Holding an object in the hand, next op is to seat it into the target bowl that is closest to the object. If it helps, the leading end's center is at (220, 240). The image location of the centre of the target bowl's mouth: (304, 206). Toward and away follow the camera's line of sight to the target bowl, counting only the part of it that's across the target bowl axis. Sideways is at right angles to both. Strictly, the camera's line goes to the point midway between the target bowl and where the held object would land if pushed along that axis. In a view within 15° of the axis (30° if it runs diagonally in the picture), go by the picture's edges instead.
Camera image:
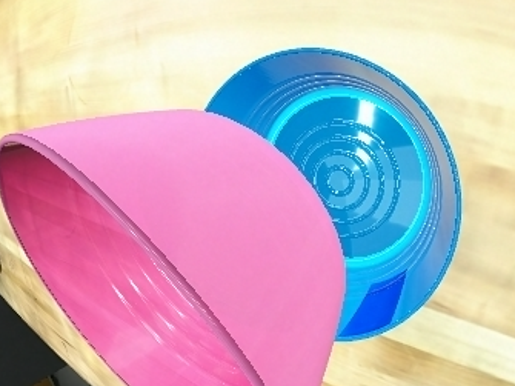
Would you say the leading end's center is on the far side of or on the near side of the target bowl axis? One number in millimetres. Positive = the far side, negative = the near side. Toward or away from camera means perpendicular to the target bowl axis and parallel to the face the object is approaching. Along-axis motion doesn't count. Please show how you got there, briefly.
Leading end at (220, 240), target bowl at (304, 206)
Gap along the axis ≈ 31.5 mm
Pushed straight in, it lands at (265, 215)
Its miss has a component of 38.4 px to the far side
Scale that way ≈ 2.12 px/mm
Offset = 38.4 / 2.12 = 18.1 mm
Final answer: 18.1

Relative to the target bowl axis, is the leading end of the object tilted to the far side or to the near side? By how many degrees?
13° to the near side

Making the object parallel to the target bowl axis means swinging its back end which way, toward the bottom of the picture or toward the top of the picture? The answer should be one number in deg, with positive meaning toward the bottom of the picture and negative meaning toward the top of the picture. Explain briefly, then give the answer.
Leading end at (220, 240)
50 mm back along its center line: (109, 336)
If it were straight, that would be at (102, 304)
The difference has a component of 31.4 px toward the bottom of the picture
At about 3.71 px/mm, that's 31.4 / 3.71 = 8.5 mm
Its back end leans asin(8.5 / 50) = 10° that way, so its leading end points toward the top of the picture
Final answer: -10
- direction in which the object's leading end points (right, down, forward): [0.65, -0.55, 0.52]
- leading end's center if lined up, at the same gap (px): (264, 231)
